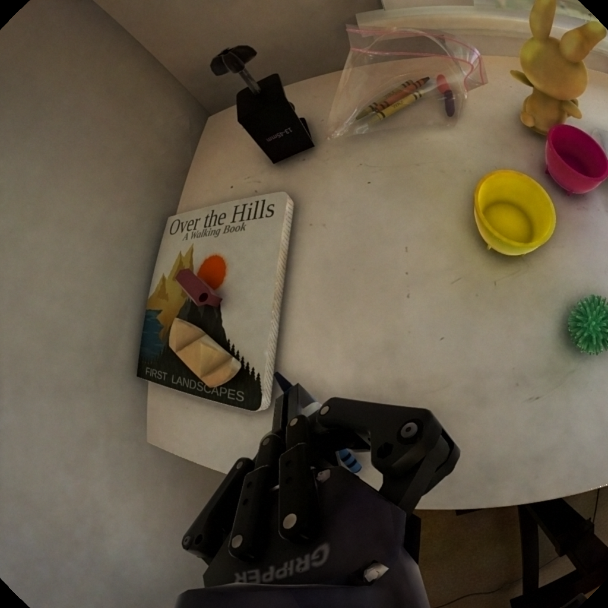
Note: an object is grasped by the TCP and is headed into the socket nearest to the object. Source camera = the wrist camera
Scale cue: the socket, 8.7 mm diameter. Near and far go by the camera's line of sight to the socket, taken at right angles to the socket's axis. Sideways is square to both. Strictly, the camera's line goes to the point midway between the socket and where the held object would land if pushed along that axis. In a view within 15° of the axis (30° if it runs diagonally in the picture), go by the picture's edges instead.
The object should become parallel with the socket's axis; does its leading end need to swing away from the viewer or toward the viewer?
away
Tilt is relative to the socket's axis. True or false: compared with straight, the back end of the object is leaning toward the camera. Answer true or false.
false
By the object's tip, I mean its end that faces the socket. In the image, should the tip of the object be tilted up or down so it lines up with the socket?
down
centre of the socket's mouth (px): (203, 297)
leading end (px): (275, 372)
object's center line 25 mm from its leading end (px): (300, 403)
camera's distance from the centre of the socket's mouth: 22.5 cm
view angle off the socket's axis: 47°
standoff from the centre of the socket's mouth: 86.6 mm
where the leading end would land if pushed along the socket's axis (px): (201, 299)
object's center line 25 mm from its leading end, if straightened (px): (303, 398)
